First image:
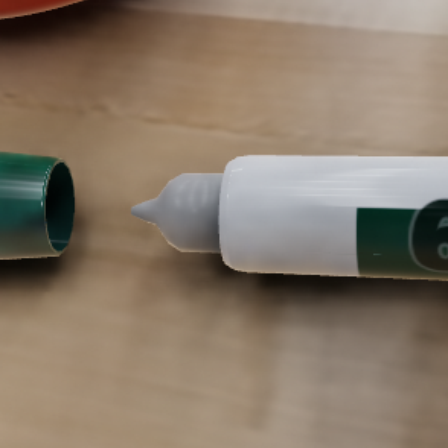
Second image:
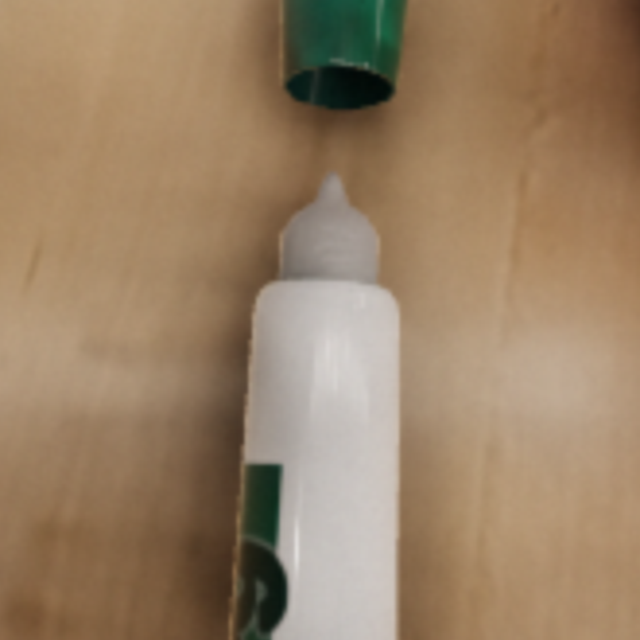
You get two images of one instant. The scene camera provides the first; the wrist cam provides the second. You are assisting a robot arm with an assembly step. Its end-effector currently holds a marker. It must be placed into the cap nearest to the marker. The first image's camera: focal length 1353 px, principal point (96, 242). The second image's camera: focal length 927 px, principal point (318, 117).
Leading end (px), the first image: (132, 210)
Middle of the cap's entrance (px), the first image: (60, 206)
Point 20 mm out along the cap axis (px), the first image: (186, 209)
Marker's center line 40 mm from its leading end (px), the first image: (400, 217)
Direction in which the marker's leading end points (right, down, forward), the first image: [-0.96, -0.03, 0.29]
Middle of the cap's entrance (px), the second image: (339, 88)
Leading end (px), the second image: (332, 173)
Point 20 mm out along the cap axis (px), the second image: (333, 238)
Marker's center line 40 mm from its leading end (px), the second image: (317, 519)
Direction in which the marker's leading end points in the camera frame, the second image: [0.05, -0.93, 0.36]
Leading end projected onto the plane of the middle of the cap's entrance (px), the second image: (336, 88)
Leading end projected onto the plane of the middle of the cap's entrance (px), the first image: (59, 209)
